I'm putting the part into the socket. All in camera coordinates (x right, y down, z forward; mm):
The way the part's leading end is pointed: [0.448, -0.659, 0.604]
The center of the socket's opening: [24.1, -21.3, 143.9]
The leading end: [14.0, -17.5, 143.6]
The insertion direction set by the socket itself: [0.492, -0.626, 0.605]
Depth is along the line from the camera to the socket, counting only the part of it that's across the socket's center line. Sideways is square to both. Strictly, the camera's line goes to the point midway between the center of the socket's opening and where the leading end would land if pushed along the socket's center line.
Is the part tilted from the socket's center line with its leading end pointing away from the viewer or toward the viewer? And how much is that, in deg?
0 degrees
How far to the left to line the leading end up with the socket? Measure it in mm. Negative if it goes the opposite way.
-5.8
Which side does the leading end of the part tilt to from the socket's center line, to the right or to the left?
left
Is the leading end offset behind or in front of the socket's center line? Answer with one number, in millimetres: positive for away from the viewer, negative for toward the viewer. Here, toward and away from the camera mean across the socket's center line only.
5.1
